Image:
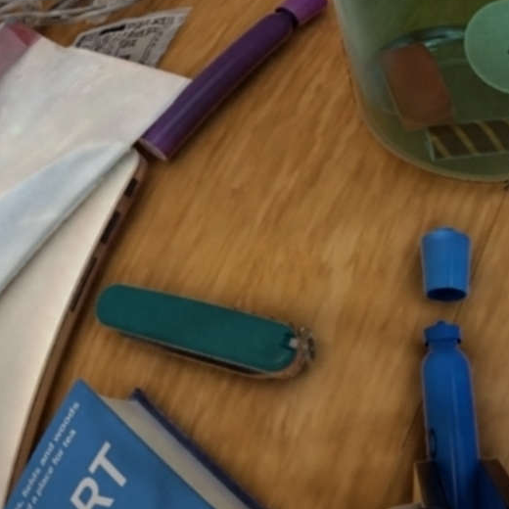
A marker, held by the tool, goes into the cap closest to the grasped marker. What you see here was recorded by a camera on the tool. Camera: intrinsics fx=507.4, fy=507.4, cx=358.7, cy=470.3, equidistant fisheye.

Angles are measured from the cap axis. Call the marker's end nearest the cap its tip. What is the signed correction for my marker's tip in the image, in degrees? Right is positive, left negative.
5.9°

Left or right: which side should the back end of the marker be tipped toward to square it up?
Left

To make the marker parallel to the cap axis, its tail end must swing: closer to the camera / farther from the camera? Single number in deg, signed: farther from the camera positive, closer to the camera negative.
0.2

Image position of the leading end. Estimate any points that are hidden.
(440, 320)

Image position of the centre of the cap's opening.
(446, 294)

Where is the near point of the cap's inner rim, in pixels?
(446, 287)

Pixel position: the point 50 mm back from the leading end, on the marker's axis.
(454, 463)

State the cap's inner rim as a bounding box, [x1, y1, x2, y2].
[426, 287, 466, 301]

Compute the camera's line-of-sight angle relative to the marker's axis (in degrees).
72.8 deg

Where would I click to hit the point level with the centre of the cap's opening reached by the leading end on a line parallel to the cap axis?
(440, 294)

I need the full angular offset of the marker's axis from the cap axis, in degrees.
5.9 deg
